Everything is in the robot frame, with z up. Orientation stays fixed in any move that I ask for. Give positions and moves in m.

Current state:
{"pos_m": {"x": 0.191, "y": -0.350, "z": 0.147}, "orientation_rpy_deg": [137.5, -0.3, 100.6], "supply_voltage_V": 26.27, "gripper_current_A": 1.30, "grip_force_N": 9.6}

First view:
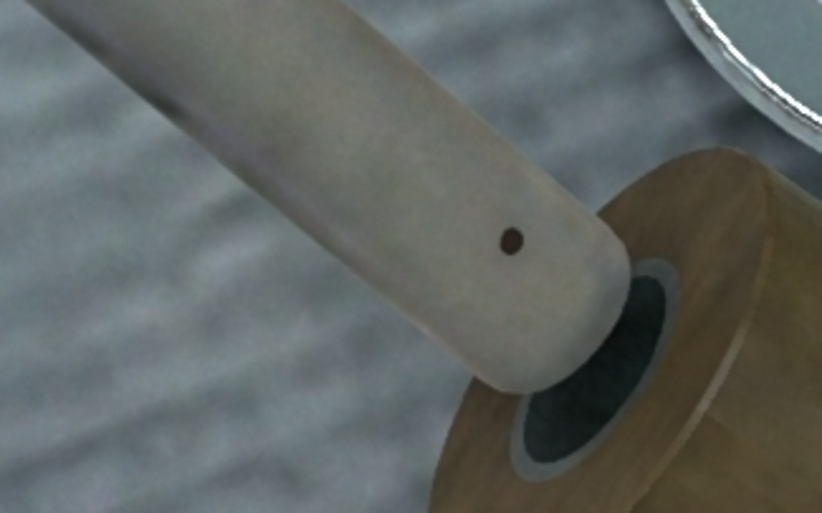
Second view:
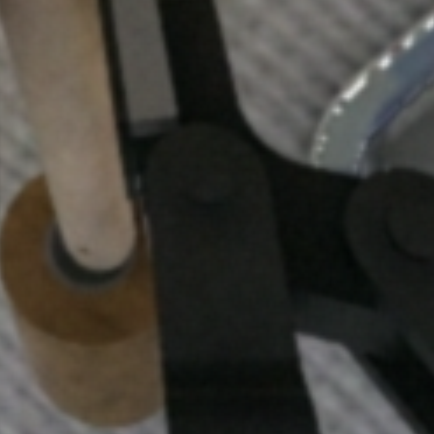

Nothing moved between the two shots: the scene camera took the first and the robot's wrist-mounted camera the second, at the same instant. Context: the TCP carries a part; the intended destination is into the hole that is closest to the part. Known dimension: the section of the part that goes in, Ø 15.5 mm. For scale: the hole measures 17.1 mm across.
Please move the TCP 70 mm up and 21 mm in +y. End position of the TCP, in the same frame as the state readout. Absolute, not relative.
{"x": 0.191, "y": -0.329, "z": 0.217}
